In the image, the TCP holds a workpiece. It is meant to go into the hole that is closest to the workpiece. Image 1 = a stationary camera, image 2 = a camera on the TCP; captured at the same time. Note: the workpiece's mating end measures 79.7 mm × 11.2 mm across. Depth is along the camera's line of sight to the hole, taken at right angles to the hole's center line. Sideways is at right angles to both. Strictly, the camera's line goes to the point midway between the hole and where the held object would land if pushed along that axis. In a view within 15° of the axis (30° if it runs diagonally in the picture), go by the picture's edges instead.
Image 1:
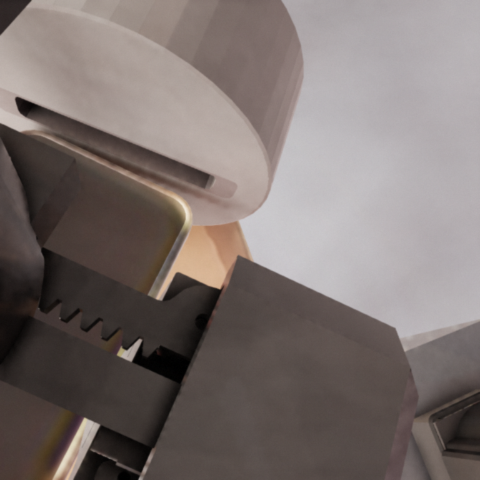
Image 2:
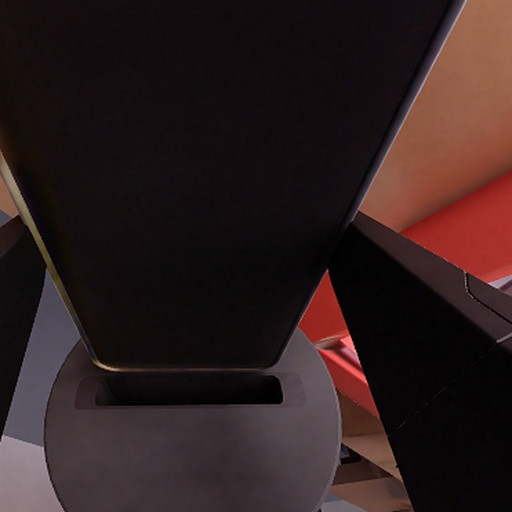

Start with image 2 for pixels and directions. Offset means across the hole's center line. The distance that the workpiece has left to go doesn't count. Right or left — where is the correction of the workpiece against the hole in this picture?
Left
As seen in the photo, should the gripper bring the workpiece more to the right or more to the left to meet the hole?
It should bring it more to the left.
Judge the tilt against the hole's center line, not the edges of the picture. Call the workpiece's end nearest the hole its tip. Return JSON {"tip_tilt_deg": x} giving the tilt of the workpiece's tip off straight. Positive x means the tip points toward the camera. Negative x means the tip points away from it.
{"tip_tilt_deg": -7}
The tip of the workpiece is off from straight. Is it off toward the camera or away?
away
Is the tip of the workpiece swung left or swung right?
It's swung left.
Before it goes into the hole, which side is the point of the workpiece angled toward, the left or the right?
It's angled toward the left.
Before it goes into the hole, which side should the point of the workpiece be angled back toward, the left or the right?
It should be angled back toward the right.
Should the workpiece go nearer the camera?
Yes
